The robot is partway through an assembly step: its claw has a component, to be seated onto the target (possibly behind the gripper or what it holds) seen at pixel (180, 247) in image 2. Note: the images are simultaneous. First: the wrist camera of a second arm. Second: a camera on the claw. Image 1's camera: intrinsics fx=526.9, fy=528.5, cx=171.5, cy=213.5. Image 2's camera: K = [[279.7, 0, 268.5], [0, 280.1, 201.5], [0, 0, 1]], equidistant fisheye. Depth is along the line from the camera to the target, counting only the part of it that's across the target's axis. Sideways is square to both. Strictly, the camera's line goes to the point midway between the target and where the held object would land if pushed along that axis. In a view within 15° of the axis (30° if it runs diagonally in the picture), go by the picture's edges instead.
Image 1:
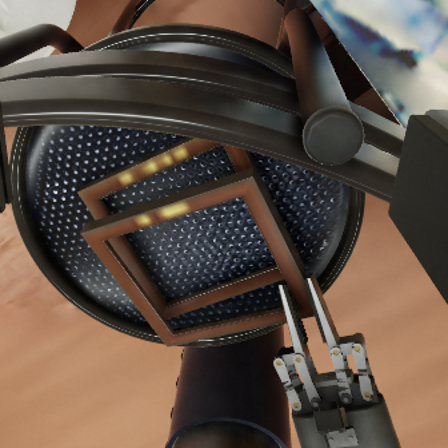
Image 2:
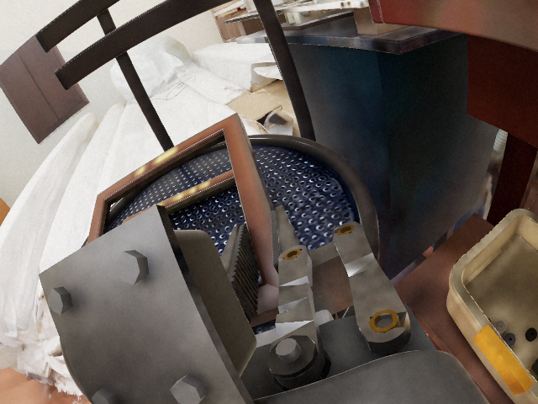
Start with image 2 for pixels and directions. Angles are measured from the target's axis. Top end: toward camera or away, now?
toward
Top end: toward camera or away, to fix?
away
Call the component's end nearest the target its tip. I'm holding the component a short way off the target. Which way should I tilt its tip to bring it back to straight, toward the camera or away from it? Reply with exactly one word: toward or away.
toward
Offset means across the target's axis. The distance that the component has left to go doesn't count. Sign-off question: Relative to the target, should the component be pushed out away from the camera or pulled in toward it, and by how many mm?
Out away from the camera, 22.9 mm
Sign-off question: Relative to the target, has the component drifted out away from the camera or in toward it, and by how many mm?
In toward the camera, 22.9 mm
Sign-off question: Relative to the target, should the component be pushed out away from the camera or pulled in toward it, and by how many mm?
Out away from the camera, 22.9 mm
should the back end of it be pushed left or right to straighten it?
right
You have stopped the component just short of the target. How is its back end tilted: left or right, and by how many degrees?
Left, 9°
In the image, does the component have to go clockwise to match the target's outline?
No.
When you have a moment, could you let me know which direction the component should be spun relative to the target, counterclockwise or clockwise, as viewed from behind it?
Counterclockwise
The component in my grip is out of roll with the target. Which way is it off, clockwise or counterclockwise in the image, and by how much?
Clockwise, by 2°.
